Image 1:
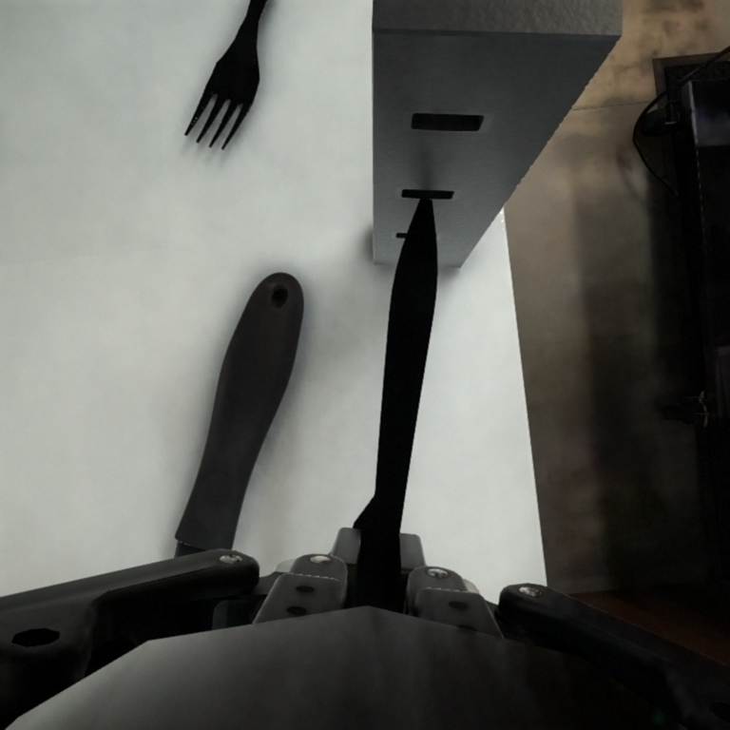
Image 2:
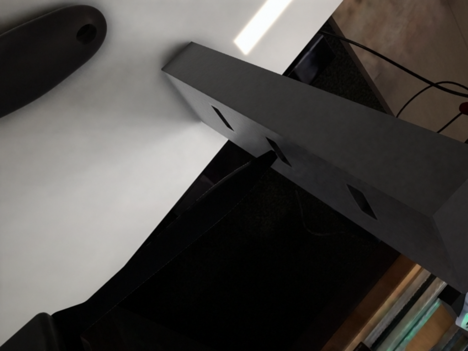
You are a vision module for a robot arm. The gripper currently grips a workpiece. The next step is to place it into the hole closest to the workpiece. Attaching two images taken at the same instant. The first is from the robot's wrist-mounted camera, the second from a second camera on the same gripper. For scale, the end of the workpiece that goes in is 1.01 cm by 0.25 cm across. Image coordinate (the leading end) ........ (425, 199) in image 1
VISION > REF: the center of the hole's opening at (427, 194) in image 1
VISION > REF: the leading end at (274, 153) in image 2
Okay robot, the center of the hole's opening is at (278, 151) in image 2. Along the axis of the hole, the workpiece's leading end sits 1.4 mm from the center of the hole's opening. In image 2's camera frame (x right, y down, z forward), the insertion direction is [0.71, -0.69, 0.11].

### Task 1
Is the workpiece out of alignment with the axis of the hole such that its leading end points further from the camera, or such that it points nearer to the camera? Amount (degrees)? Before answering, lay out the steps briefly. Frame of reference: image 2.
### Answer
If it were straight, the workpiece would be seen about 78° from end-on
It's seen about 75° from end-on
Its back end leans 78 - 75 = 3° nearer to the camera, so its leading end points further from the camera
So: Further, 3 deg
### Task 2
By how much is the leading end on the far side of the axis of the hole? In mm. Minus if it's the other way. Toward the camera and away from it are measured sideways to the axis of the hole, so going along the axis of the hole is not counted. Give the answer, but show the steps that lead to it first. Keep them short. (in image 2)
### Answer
Image 2: leading end at (274, 153), hole at (278, 151)
Image 1: leading end at (425, 199), hole at (427, 194)
Let g be the gap along the axis, d the offset away from image 2's camera, and s the offset downward in image 2
s ≈ -0.6 mm
In image 2 it looks 1.4 mm out along the axis: 0.98 g + 0.21 d = 1.4
In image 1 it looks -0.4 mm across the axis (right is positive): 0.58 d + 0.82 s = -0.4
Solving: g = 1.4 mm, d = 0.2 mm
So: 0.2
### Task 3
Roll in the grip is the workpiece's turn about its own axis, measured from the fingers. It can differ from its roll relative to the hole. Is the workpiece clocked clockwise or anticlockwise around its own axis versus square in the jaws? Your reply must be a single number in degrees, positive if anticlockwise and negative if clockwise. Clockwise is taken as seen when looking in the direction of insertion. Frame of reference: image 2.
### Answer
-1
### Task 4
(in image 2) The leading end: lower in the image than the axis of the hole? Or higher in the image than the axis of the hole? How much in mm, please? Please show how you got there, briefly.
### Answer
Leading end at (274, 153), hole at (278, 151)
Gap along the axis ≈ 1.4 mm
Pushed straight in, it lands at (277, 150)
Its miss has a component of 1.6 px toward the top of the picture
Scale that way ≈ 2.57 px/mm
Offset = 1.6 / 2.57 = 0.6 mm
So: Higher, 0.6 mm
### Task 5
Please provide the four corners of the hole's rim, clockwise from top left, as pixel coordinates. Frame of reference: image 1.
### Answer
(402, 189), (455, 190), (451, 199), (400, 198)
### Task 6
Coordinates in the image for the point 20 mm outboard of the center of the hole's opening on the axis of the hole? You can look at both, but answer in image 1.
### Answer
(424, 261)
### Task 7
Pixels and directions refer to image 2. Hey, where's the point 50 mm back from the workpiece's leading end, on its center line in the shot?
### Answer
(176, 239)
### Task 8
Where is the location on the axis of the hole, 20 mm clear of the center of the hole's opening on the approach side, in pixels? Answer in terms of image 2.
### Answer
(242, 187)
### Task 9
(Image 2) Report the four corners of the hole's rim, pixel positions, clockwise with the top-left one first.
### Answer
(264, 135), (275, 142), (292, 167), (281, 160)
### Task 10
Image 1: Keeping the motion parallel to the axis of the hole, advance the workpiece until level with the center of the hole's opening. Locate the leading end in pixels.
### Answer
(426, 195)
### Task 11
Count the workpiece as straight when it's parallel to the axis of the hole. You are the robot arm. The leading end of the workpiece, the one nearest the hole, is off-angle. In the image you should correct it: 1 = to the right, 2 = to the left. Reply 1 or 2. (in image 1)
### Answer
2
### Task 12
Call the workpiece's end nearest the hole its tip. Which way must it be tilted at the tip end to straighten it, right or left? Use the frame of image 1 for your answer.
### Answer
left
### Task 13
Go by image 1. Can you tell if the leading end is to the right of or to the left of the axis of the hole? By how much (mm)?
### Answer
Left, 0.4 mm
